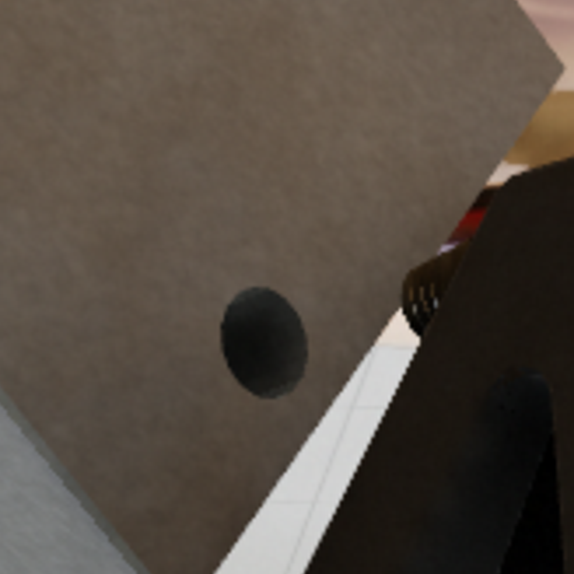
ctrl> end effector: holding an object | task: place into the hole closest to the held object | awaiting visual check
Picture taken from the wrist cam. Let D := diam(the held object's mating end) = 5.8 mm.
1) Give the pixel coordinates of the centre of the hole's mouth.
(265, 342)
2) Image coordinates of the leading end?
(427, 308)
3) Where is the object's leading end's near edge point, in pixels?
(401, 320)
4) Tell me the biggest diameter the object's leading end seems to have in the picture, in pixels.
85
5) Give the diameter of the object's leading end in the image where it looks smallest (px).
56
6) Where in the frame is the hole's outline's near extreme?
(224, 358)
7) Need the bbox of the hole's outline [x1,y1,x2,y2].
[221, 286, 307, 399]
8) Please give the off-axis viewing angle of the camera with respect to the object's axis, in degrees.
48.7
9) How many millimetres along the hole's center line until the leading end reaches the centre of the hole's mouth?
12 mm
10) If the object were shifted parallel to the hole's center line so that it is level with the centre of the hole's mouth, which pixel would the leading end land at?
(318, 353)
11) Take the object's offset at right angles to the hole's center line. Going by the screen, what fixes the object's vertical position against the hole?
Bring it higher
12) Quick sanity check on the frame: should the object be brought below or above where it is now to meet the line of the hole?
Above
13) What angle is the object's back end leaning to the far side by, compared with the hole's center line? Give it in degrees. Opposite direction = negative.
1.6
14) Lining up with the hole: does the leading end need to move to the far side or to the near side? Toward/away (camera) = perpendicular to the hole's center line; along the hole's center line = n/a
near side
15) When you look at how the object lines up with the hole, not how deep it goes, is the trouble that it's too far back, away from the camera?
Yes
